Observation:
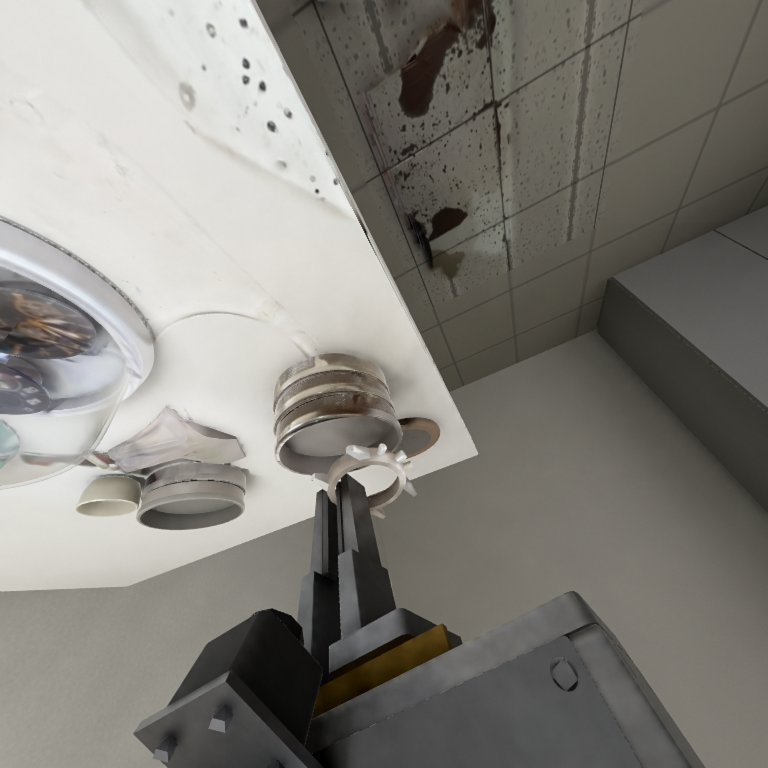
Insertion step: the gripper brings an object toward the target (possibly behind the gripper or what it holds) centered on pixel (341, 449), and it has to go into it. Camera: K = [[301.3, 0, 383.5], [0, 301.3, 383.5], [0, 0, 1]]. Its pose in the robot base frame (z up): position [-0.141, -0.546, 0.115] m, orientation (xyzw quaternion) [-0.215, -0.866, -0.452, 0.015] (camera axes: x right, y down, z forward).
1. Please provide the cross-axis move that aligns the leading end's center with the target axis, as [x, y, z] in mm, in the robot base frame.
[9.1, -4.8, 0.0]
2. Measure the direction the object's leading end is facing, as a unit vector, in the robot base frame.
[0.11, 0.32, -0.94]
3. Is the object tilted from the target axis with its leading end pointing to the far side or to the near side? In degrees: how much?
far side, 19.6°
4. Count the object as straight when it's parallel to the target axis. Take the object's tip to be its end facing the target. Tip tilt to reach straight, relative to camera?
19.6° toward the camera.
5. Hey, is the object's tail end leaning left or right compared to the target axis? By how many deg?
left, 1.3°
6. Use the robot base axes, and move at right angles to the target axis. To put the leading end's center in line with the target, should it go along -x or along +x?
+x
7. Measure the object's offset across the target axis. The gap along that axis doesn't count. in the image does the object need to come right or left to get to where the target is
left
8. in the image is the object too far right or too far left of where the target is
too far right
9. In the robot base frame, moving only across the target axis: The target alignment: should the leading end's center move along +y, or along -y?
-y
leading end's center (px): (365, 474)
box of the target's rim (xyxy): [279, 417, 399, 474]
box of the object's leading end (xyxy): [326, 446, 402, 499]
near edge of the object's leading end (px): (361, 446)
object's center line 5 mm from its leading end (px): (366, 481)
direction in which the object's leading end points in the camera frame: [-0.19, -0.53, 0.83]
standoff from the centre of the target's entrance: 15.7 mm
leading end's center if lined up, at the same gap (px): (345, 477)
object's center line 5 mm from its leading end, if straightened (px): (367, 483)
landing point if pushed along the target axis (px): (360, 446)
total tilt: 19.7°
